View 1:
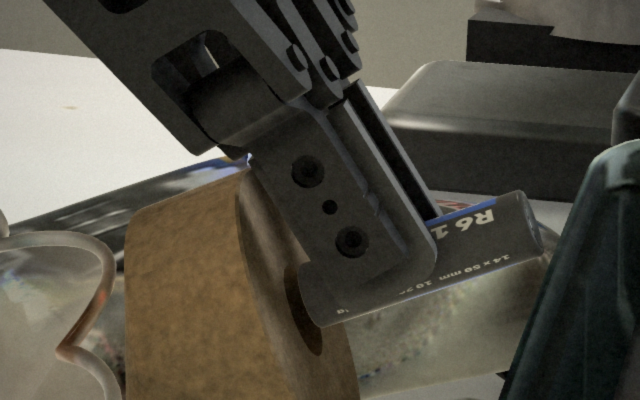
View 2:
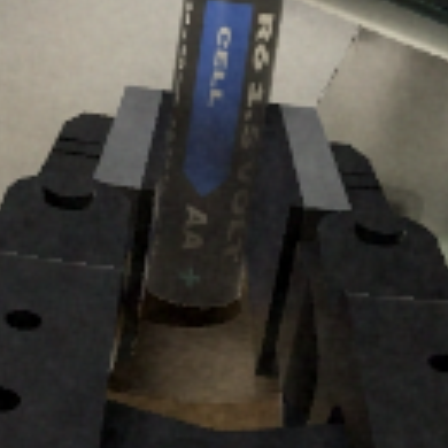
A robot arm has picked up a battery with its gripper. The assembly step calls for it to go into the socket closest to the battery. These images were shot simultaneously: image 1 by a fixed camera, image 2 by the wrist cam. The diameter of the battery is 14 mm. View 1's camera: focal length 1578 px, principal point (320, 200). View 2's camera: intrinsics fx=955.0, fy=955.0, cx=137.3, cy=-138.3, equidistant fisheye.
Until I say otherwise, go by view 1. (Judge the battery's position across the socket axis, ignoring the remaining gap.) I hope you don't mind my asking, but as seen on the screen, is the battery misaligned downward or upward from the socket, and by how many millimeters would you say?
Upward, 2.3 mm
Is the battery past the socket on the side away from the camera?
No
